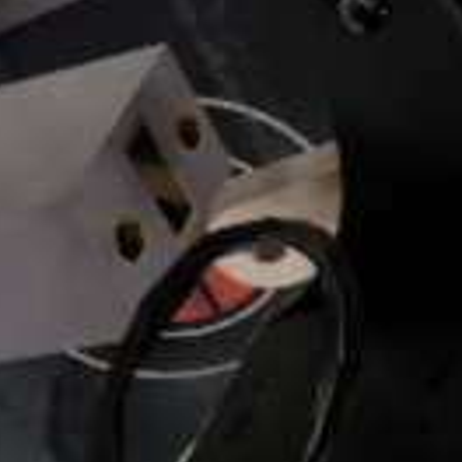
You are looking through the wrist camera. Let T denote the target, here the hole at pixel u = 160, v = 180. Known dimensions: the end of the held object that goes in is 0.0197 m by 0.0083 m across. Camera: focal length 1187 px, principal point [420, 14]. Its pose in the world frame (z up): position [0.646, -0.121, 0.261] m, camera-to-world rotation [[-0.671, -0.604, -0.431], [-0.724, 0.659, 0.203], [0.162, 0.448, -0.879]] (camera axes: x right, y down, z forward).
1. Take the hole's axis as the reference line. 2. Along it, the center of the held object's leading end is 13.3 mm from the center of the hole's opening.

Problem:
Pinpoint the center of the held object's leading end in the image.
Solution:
[218, 248]
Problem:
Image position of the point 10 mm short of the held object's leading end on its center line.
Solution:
[268, 229]
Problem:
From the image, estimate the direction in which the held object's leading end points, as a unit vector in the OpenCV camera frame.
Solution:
[-0.88, 0.38, 0.28]
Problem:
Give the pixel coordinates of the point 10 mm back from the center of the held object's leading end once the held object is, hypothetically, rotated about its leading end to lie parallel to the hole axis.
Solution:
[270, 238]
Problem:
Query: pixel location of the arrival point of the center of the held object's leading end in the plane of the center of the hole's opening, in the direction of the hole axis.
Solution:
[152, 261]
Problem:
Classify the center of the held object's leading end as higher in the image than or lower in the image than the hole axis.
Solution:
lower
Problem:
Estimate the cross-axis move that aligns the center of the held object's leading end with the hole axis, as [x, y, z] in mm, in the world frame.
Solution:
[4.6, -6.6, -13.1]
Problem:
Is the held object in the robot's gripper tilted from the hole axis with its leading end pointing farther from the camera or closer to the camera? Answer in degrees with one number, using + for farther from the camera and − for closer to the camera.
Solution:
-1
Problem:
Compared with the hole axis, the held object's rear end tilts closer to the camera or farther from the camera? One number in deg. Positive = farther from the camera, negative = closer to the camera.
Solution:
1
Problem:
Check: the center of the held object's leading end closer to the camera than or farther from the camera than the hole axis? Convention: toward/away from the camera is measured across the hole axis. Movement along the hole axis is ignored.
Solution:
closer
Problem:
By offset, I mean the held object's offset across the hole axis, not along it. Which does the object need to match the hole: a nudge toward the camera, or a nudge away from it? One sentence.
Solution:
It needs a nudge away from the camera.
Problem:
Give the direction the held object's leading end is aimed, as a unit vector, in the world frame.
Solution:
[0.24, 0.95, -0.22]
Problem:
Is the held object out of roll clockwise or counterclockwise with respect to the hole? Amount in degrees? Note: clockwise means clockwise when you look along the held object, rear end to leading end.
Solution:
4 deg counterclockwise
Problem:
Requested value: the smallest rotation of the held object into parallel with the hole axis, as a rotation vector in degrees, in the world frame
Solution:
[-6, 0, -6]
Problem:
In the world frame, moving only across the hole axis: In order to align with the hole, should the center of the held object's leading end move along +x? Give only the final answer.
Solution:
yes
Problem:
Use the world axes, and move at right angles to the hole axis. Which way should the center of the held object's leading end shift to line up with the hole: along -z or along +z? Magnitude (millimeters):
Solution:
13.1 mm -z
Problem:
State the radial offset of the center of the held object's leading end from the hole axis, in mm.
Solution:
15.3
